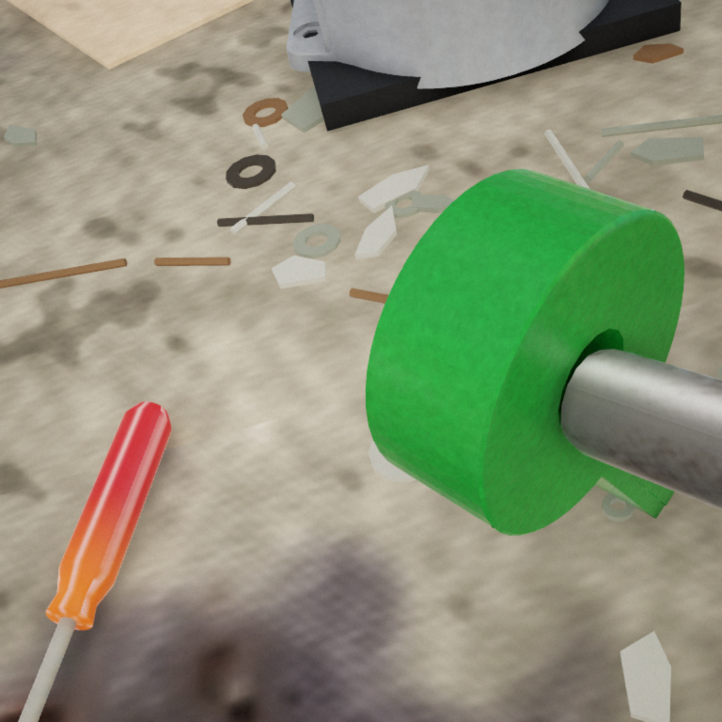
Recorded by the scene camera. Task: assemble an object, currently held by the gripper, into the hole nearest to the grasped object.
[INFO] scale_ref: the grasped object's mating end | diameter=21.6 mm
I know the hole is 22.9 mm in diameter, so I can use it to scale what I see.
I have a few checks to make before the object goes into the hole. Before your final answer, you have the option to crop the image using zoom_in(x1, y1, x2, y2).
zoom_in(412, 260, 722, 570)
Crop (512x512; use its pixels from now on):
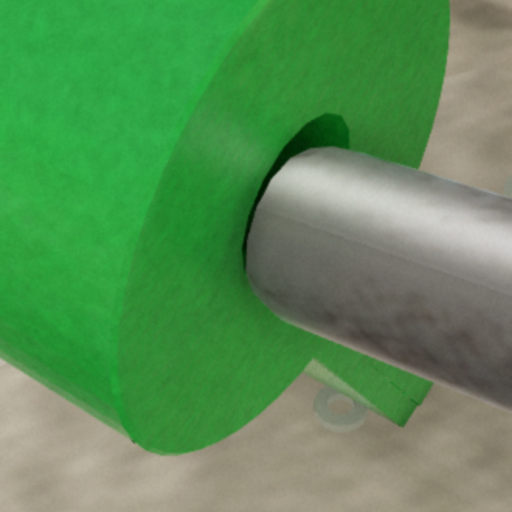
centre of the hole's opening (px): (297, 200)
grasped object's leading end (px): (295, 227)
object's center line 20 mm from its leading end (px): (447, 281)
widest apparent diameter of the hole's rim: 187 px
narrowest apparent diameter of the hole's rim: 74 px
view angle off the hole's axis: 67°
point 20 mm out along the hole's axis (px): (446, 270)
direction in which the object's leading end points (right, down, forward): [-0.67, -0.27, 0.69]
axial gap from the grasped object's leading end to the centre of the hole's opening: 2.7 mm
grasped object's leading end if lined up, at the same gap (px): (316, 209)
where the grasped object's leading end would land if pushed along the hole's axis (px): (276, 218)
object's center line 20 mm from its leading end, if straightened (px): (447, 301)
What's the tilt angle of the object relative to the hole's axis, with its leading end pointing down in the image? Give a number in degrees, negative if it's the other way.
+6
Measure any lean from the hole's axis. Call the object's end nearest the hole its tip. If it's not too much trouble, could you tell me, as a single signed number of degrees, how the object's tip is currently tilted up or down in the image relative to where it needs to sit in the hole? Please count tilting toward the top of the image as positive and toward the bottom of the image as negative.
-6°
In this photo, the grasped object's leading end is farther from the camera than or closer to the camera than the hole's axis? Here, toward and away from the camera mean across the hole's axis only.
closer
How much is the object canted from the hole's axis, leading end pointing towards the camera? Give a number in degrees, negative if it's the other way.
-7
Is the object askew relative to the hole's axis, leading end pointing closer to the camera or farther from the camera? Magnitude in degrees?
farther, 7°
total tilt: 9°
